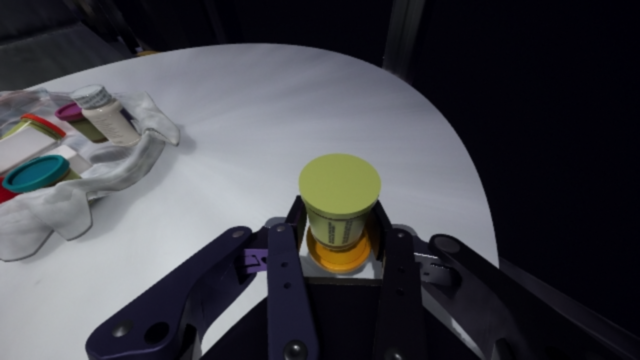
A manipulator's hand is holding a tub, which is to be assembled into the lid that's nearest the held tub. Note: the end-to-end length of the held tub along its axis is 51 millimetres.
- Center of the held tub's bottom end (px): x=336, y=226
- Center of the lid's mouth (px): x=338, y=235
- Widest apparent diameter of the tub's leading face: 50 px
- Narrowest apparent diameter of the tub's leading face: 44 px
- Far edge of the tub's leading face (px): x=336, y=206
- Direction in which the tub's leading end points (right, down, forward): [0.03, 0.68, 0.73]
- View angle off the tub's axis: 30°
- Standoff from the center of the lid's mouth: 8.2 mm
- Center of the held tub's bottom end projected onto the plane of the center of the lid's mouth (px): x=335, y=231
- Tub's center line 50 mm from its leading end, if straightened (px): x=337, y=183
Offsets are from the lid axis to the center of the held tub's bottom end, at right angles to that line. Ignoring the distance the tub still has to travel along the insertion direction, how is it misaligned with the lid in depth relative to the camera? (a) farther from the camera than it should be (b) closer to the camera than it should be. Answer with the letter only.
a
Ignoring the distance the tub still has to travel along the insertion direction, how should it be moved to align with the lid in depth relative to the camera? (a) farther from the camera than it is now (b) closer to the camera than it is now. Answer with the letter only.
b
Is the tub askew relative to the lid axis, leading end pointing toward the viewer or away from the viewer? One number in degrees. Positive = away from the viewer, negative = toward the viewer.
-2
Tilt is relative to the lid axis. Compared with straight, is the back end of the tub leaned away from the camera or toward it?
Away from the camera
